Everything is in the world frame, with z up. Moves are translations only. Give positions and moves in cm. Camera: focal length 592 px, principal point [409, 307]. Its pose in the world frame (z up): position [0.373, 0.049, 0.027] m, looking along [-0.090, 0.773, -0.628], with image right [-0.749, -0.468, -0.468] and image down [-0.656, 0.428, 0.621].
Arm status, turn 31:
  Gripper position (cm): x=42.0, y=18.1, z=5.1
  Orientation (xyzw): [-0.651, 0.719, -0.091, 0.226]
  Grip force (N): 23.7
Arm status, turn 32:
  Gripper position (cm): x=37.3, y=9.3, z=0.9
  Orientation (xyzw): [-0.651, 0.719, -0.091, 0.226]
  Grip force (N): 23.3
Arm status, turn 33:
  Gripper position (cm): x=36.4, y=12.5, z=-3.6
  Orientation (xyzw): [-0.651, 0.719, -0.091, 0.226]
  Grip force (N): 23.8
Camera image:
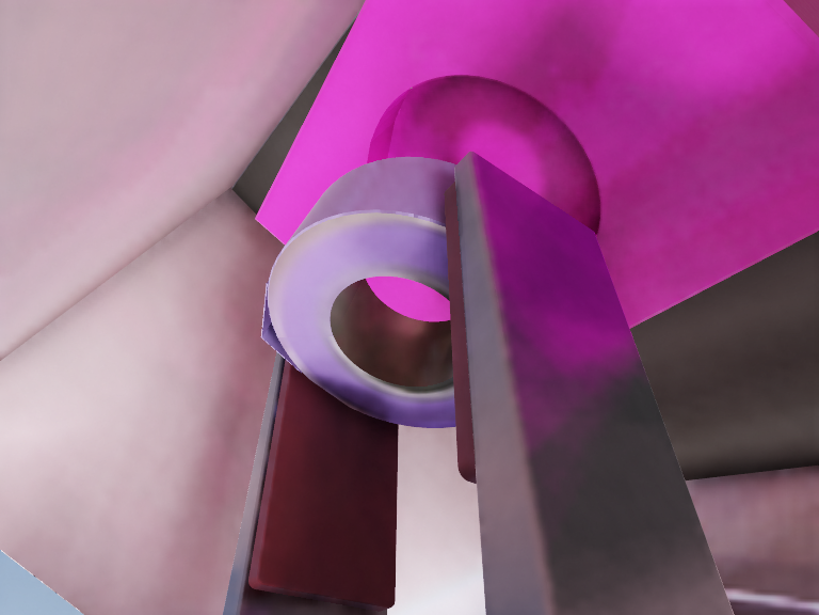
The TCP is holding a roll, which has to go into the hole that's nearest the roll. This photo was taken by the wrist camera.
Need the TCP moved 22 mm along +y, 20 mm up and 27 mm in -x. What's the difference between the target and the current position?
x=-2.7, y=2.2, z=2.0
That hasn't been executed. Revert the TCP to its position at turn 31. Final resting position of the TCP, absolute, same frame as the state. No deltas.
x=42.0, y=18.1, z=5.1
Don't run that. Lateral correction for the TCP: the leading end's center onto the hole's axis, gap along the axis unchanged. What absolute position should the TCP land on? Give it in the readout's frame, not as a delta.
x=36.5, y=12.2, z=-3.6
